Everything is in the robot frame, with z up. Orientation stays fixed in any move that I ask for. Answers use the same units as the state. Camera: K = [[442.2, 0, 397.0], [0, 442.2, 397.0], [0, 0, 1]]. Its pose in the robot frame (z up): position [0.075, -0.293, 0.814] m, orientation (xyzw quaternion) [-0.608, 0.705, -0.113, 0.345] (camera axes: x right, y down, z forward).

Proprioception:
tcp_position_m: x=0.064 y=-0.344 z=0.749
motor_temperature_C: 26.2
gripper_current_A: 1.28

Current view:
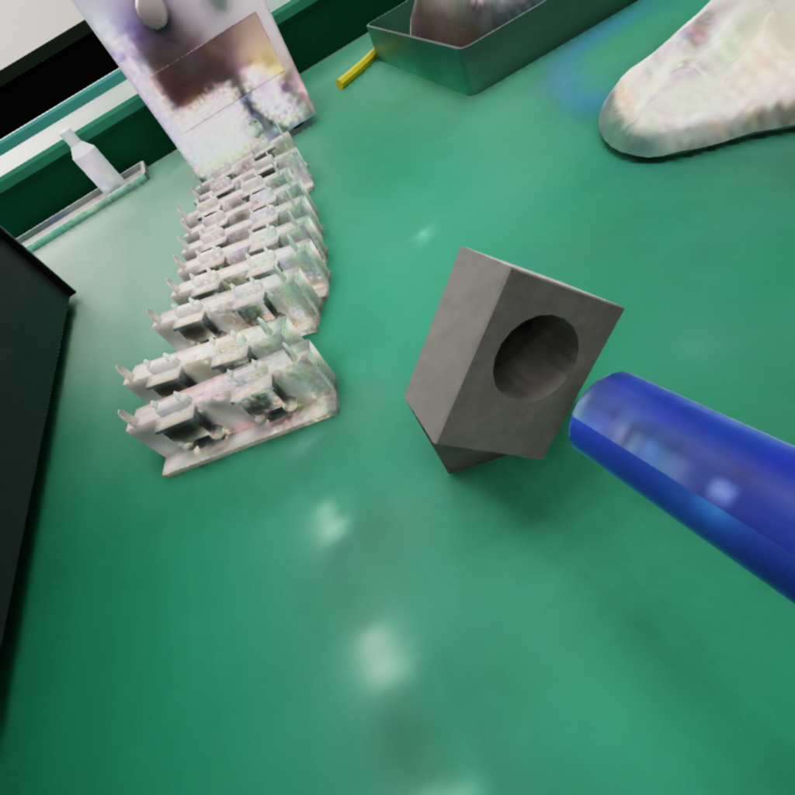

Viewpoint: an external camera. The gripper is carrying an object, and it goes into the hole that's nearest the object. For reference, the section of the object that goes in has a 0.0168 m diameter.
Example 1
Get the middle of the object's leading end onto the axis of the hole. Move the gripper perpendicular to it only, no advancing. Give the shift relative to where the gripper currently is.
x=0.000 y=0.000 z=0.002
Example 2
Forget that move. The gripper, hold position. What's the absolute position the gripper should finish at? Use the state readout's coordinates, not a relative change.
x=0.064 y=-0.344 z=0.749
